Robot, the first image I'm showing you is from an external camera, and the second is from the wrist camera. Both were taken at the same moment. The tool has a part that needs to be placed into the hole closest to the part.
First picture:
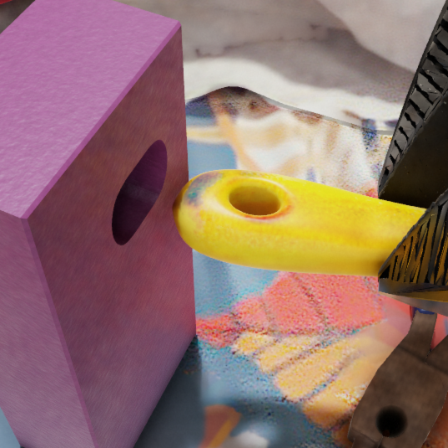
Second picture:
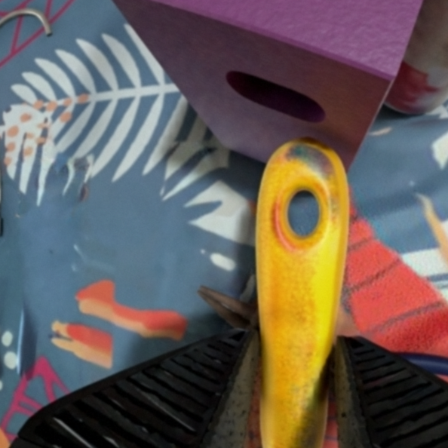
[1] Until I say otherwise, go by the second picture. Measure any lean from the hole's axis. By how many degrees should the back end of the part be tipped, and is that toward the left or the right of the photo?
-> 18°, toward the left.
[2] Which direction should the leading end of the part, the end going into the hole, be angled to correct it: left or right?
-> right
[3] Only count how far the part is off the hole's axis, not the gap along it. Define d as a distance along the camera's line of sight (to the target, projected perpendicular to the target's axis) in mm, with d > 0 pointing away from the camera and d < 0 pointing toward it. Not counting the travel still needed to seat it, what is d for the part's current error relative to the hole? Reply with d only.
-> 10.3
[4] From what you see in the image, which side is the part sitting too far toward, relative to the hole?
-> The right
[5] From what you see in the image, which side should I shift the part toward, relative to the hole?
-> The left
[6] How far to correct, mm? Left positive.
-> 9.0 mm
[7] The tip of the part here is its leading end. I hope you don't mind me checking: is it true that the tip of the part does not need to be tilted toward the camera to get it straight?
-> Yes
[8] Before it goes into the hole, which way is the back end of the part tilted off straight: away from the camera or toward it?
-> The back end is tilted 2° away from the camera.
